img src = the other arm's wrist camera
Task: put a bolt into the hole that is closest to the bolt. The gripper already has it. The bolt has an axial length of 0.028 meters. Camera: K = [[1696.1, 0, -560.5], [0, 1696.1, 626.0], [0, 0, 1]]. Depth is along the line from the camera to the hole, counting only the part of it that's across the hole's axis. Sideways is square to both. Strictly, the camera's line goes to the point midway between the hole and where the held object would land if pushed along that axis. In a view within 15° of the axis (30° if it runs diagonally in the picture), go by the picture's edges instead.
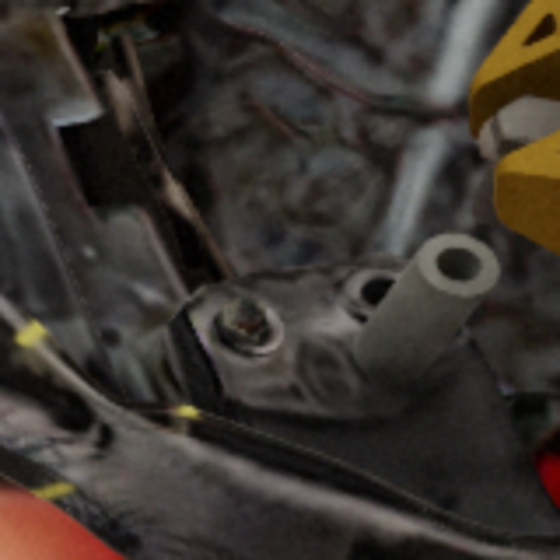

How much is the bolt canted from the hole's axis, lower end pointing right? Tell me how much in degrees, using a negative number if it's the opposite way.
8
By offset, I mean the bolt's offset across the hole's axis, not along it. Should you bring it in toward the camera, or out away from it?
Out away from it
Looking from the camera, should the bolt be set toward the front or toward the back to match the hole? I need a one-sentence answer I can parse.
It should be set toward the back.
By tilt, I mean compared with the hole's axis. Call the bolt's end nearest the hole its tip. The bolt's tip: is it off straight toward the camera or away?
Away, by 9°.
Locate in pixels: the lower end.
(491,212)
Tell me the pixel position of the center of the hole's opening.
(458,264)
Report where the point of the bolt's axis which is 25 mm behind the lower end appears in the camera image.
(530,126)
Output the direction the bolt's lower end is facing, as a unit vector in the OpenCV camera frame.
[0.28, 0.38, 0.88]
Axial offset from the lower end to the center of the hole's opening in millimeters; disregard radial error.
20.4 mm
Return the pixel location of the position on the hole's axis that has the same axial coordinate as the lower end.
(510,198)
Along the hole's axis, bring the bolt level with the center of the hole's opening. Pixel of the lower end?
(440,277)
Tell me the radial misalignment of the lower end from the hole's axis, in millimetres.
5.1 mm
